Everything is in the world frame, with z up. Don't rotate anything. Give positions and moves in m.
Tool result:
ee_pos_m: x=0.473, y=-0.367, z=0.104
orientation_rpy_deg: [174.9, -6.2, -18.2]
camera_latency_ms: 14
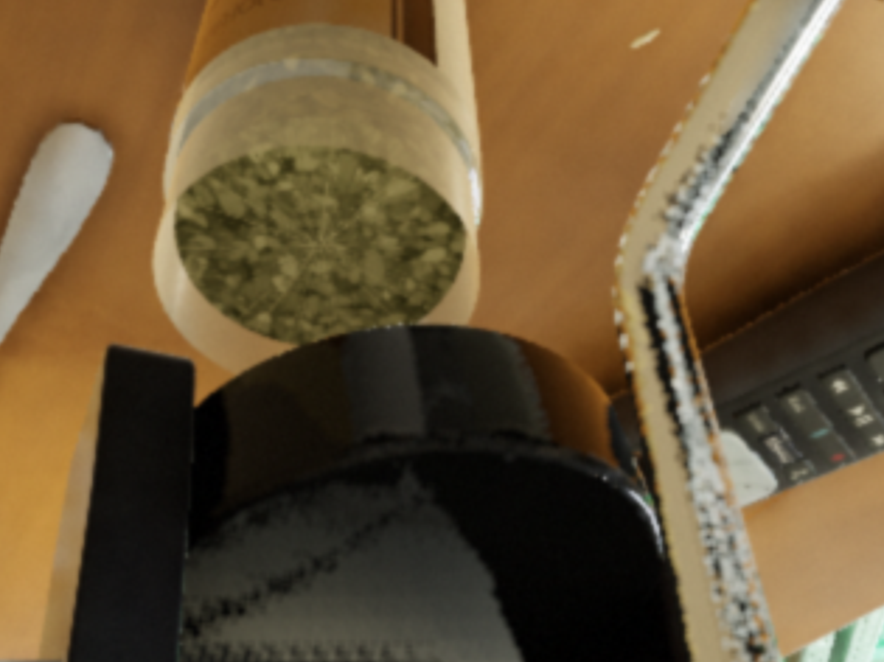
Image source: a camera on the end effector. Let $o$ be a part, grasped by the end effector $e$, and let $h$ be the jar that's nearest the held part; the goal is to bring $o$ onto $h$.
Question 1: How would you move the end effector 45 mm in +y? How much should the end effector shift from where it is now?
x=0.000, y=0.045, z=0.000
